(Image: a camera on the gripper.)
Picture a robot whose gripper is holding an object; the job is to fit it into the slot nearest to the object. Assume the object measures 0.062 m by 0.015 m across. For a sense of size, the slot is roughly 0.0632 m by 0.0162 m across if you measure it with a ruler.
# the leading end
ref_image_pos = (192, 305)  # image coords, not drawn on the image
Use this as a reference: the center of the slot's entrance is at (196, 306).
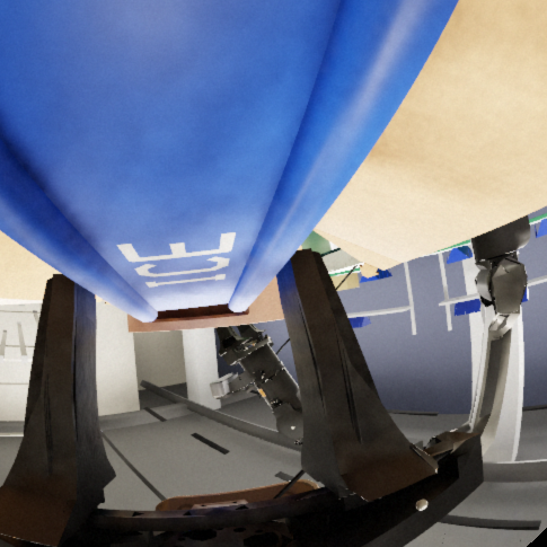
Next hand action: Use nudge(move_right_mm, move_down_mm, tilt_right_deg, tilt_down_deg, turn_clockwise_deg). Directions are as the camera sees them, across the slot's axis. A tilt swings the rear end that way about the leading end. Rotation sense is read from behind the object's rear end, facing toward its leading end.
nudge(2.7, 0.8, 2, 9, 2)

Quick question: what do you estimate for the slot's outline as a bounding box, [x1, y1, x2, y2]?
[144, 288, 249, 322]

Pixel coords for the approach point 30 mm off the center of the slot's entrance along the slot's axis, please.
(197, 307)

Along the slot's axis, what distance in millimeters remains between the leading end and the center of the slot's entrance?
Unclear when looking along the axis: roughly 0 to 15 mm. A side view would settle it.

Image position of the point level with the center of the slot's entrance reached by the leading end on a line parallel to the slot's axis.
(192, 305)

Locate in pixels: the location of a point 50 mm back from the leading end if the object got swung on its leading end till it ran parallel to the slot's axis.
(192, 306)
